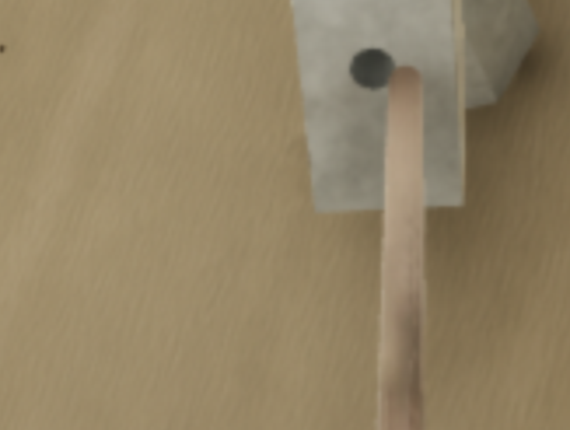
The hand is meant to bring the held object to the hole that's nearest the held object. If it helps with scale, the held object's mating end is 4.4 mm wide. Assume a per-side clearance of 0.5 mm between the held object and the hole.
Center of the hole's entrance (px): x=372, y=69
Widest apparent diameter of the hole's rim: 47 px
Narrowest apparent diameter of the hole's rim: 41 px
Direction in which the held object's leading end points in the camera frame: [0.02, -0.74, 0.67]
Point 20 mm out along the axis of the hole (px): x=367, y=159
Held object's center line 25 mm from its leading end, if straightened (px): x=401, y=191
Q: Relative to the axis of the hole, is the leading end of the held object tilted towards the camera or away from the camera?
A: Towards
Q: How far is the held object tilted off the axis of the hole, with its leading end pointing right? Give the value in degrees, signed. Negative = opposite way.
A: -1
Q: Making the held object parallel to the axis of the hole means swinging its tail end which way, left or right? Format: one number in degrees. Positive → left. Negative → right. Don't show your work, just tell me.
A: +1
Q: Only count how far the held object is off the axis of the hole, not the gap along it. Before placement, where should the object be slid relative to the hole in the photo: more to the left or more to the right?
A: It should be slid more to the left.
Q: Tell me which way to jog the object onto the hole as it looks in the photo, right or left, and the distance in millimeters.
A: Left, 3.9 millimeters
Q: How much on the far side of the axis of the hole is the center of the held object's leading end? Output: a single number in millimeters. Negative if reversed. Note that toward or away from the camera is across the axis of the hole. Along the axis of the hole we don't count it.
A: +0.4
